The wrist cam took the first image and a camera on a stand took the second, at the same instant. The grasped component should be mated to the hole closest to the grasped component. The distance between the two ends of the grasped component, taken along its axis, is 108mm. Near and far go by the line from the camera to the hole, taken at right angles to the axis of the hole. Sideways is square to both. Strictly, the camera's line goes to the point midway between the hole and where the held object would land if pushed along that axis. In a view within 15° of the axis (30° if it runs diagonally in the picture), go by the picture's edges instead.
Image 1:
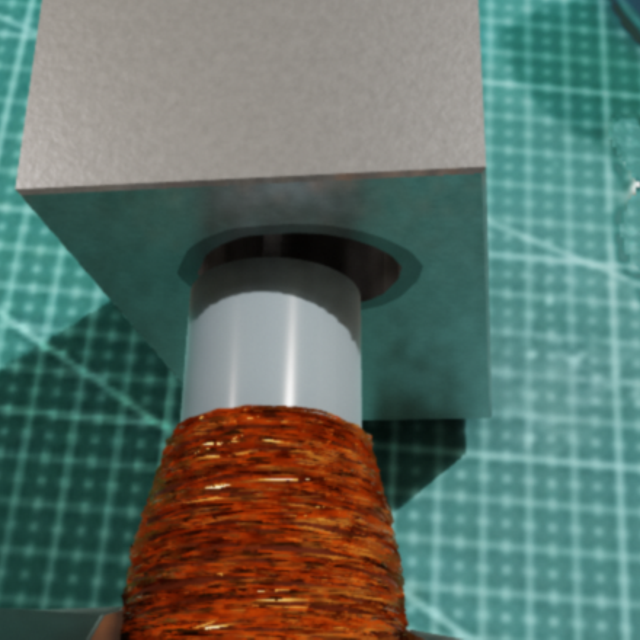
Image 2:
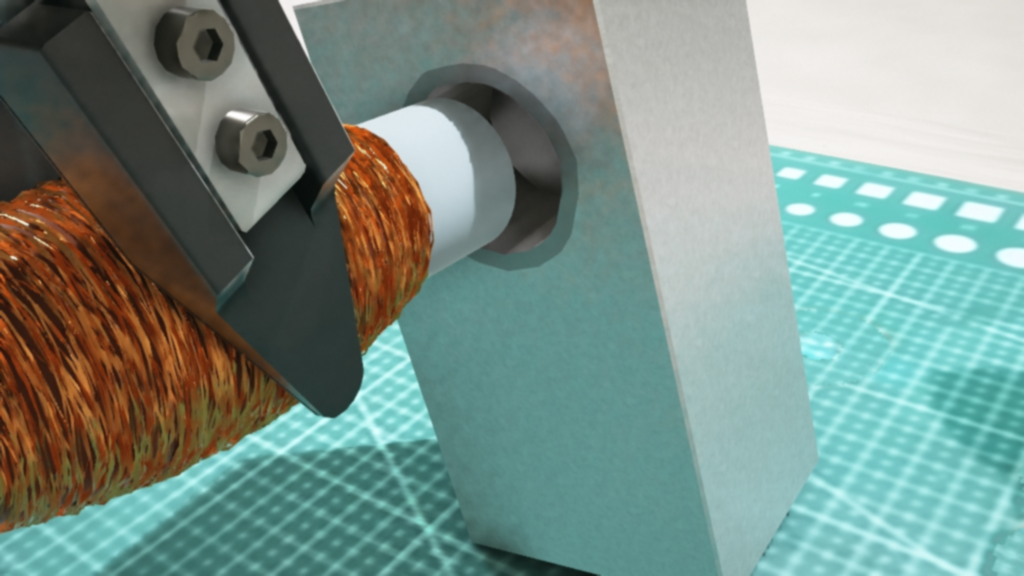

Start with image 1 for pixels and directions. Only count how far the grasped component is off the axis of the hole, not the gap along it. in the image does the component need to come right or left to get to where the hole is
right

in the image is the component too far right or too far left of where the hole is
too far left

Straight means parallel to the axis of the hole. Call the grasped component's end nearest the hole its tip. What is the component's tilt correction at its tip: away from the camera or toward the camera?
The tip needs 6° toward the camera.

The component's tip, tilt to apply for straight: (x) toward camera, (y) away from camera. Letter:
x

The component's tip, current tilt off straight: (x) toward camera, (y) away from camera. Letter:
y
